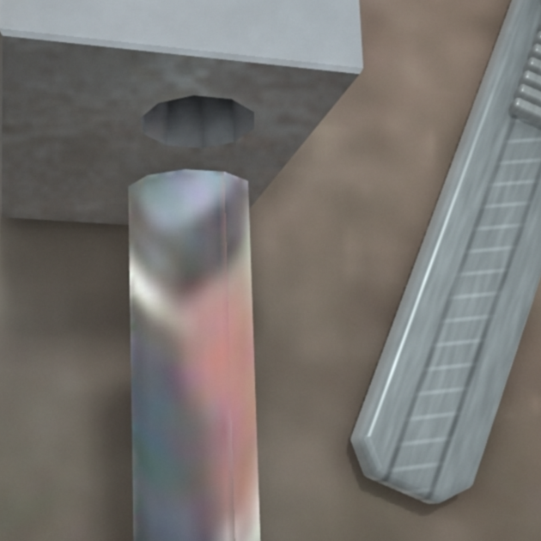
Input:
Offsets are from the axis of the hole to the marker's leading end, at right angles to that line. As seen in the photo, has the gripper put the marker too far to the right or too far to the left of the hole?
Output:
It has put it too far to the left.

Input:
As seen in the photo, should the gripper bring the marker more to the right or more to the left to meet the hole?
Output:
It should bring it more to the right.

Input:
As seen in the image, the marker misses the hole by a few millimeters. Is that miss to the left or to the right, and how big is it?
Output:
To the left, 1.2 mm

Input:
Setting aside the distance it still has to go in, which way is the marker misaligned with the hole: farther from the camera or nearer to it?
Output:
Nearer

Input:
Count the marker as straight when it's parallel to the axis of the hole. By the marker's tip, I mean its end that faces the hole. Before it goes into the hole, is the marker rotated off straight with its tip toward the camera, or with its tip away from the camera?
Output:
It's rotated with its tip toward the camera.

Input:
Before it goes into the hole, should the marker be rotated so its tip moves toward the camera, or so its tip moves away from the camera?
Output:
It should be rotated so its tip moves away from the camera.

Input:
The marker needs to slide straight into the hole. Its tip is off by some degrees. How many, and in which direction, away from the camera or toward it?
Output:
4 degrees, toward the camera.
